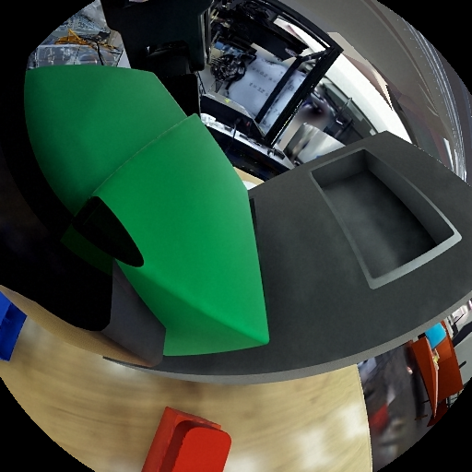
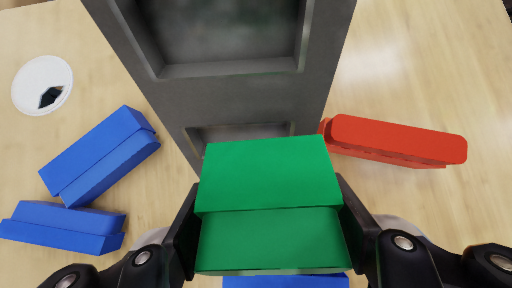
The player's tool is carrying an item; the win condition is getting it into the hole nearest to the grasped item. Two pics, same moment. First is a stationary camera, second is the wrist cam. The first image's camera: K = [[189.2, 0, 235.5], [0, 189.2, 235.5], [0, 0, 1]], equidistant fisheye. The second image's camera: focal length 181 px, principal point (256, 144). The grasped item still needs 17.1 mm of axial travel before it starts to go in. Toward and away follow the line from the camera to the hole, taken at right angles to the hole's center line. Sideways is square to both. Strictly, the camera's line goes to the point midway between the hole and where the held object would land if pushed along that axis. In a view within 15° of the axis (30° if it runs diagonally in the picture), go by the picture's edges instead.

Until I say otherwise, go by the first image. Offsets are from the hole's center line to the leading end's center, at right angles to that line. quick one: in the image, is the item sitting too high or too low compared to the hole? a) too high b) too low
b
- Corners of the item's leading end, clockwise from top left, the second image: (206, 143), (322, 133), (314, 165), (220, 171)
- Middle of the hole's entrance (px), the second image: (240, 142)
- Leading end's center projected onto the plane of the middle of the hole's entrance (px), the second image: (263, 133)
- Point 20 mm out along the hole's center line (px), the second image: (239, 167)
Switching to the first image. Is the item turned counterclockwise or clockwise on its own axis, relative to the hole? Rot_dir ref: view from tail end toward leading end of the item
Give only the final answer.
Counterclockwise
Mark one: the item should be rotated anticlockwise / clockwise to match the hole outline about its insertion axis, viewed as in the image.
clockwise
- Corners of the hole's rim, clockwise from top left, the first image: (203, 222), (253, 197), (266, 316), (184, 330)
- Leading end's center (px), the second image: (265, 155)
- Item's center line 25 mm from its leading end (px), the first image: (159, 201)
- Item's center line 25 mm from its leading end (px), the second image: (267, 194)
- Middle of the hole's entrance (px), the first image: (223, 254)
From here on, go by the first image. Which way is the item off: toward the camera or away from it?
Toward the camera, 18.2 mm.
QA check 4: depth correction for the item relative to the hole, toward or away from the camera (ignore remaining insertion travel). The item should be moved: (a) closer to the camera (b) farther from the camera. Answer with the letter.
b
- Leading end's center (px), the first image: (212, 255)
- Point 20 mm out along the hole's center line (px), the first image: (196, 226)
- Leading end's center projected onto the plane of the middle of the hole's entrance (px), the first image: (239, 280)
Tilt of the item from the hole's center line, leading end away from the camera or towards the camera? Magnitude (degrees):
Away, 1 degree
